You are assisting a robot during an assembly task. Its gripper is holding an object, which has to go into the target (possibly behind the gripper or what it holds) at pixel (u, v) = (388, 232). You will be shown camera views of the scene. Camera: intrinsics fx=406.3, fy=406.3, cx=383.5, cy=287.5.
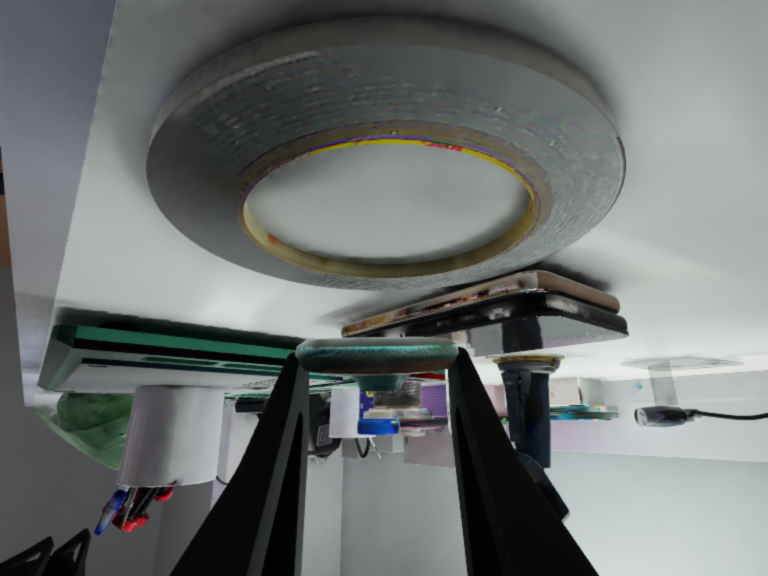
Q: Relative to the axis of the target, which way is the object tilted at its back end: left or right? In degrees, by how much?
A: Right, 1°
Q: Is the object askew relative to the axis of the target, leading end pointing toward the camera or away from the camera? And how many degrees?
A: Toward, 11°
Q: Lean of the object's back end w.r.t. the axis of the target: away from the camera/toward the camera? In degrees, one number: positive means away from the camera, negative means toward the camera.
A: +11
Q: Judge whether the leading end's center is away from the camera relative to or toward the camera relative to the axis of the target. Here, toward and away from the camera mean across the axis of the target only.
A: Away
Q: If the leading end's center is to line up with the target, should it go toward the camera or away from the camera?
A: Toward
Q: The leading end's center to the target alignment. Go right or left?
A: Right
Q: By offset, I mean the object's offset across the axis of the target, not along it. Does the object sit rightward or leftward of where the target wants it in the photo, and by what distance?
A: Leftward, 3.3 mm
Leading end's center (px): (377, 337)
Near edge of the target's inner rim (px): (390, 142)
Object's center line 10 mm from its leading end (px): (377, 374)
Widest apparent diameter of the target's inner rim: 290 px
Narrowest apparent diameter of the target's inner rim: 133 px
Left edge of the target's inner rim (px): (249, 233)
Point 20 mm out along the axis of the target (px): (389, 299)
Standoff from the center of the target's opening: 29.6 mm
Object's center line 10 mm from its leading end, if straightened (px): (377, 374)
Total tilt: 11°
